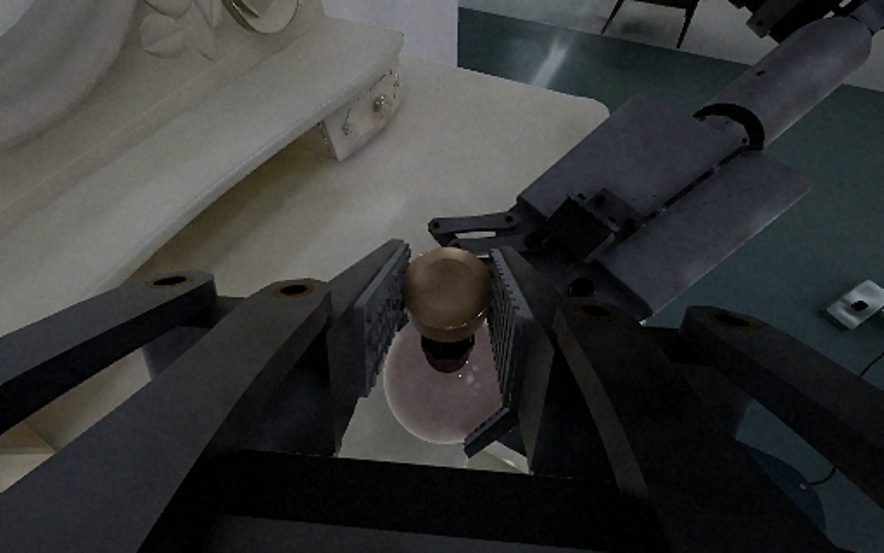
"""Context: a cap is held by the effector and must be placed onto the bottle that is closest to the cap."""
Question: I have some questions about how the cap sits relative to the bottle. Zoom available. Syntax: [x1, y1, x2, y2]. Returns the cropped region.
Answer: [360, 200, 540, 380]
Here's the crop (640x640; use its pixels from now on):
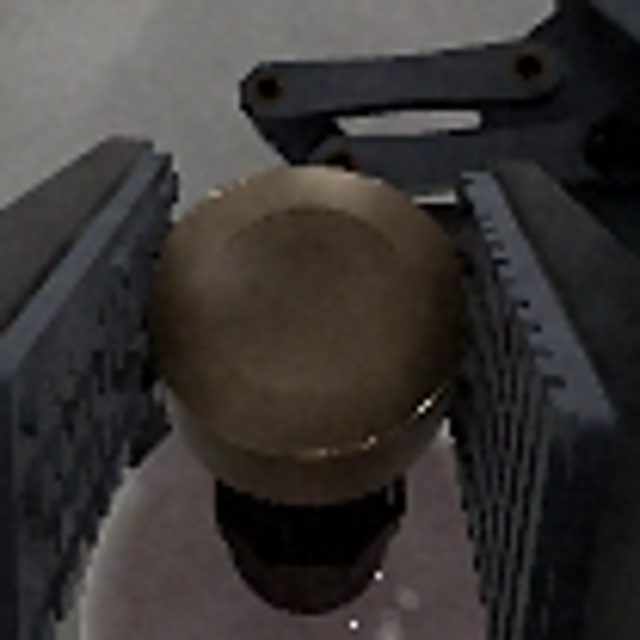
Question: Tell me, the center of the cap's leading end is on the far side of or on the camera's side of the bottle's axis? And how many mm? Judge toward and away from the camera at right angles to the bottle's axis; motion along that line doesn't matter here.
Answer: Far side, 3.0 mm
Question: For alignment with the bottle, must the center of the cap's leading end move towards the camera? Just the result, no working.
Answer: Yes
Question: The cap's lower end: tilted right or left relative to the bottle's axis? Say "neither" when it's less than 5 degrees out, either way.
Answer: neither
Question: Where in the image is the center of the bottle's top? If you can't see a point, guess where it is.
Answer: [309, 469]
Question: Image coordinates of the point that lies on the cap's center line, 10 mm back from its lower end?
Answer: [307, 320]
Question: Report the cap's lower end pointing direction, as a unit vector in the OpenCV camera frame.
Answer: [0.00, 0.49, 0.87]
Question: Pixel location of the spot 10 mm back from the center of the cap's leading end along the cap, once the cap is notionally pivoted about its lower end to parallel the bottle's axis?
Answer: [306, 320]
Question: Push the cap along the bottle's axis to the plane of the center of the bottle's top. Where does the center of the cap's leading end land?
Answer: [306, 445]
